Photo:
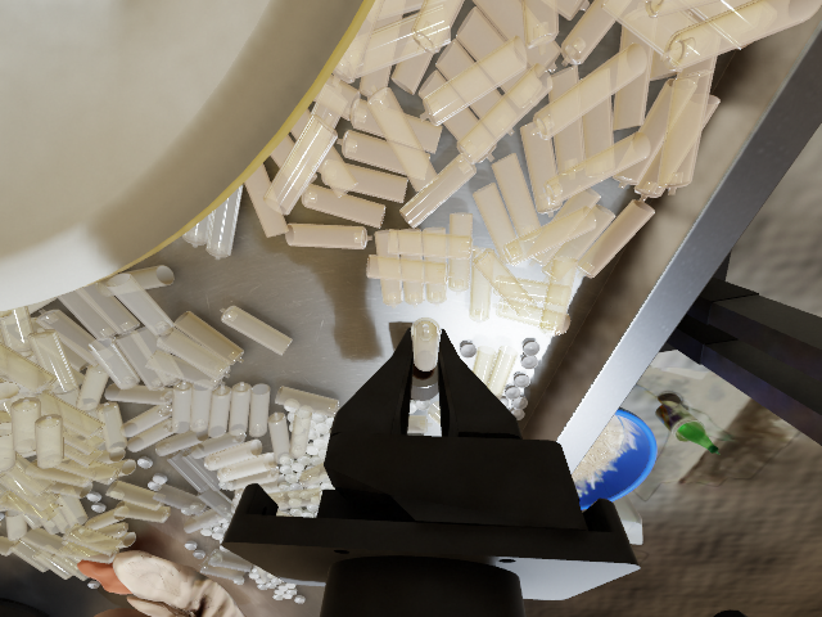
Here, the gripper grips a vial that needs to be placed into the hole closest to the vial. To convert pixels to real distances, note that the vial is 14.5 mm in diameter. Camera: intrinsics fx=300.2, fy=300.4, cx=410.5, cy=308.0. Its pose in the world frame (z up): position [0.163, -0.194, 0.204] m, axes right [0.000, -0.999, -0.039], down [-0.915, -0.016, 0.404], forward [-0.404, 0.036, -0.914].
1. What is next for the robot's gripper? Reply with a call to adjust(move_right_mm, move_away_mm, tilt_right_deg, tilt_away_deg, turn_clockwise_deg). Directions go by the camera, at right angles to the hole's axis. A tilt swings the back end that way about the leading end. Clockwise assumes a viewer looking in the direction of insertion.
adjust(-1.9, 6.7, 1, 16, 0)
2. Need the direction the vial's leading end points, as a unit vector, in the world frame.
[-0.77, -0.02, -0.64]
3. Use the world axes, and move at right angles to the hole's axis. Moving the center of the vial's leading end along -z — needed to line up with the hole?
yes
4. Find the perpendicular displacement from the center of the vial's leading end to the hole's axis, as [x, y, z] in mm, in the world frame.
[2.8, 1.8, -6.1]
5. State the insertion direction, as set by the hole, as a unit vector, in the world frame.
[-0.91, 0.00, -0.41]
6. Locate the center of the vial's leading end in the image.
(425, 359)
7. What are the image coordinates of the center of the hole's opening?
(422, 368)
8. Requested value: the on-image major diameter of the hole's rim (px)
22 px
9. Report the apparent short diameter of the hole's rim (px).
19 px
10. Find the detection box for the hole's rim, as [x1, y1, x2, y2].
[411, 359, 433, 378]
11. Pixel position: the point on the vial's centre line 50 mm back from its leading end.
(425, 329)
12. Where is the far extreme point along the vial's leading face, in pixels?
(425, 348)
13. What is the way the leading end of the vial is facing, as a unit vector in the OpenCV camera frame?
[0.04, 0.44, 0.90]
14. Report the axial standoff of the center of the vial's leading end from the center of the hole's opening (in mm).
22.3 mm
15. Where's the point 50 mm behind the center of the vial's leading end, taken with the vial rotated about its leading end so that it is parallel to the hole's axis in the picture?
(427, 305)
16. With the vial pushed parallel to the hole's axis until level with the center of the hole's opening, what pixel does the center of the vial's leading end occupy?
(424, 377)
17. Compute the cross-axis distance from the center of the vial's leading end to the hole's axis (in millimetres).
7.0 mm
